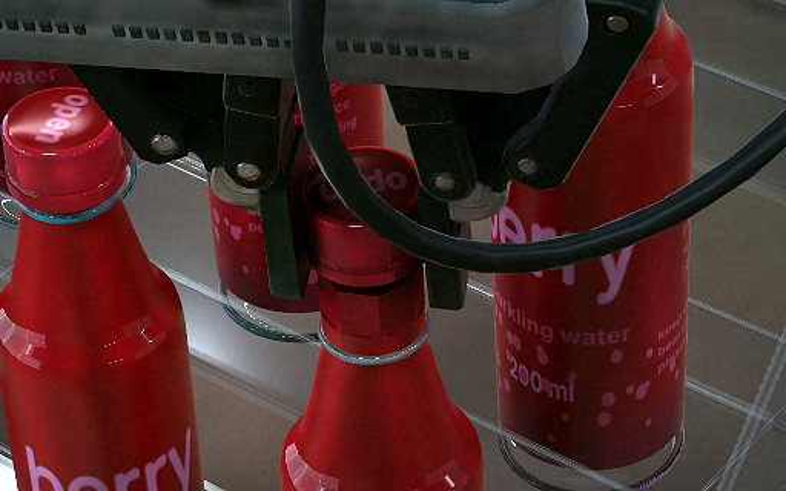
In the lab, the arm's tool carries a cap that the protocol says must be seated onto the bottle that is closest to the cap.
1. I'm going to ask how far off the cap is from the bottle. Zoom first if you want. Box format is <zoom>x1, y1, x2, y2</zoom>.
<zoom>250, 140, 480, 370</zoom>
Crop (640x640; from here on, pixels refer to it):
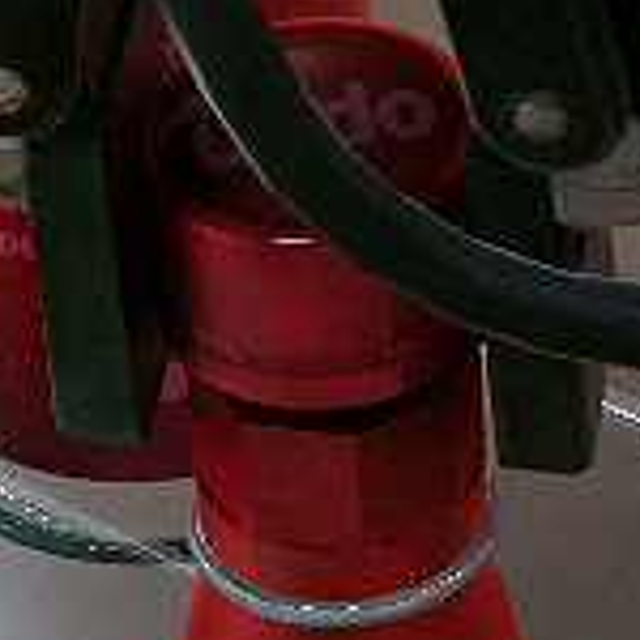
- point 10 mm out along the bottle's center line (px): (327, 247)

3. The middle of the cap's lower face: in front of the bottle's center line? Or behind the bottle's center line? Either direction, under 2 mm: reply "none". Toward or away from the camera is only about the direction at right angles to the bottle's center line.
none
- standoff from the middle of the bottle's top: 5.7 mm

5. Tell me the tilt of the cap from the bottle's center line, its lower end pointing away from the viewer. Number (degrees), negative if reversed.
4

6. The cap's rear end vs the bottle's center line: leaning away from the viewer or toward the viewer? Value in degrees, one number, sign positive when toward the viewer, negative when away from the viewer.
4
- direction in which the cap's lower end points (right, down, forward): [0.08, 0.72, 0.69]
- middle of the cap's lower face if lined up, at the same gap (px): (329, 288)
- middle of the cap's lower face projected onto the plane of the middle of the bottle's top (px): (333, 337)

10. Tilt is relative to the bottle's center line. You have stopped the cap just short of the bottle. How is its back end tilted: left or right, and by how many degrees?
Left, 2°

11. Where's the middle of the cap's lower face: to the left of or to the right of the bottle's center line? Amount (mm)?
right, 0.1 mm
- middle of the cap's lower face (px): (330, 283)
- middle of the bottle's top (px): (333, 342)
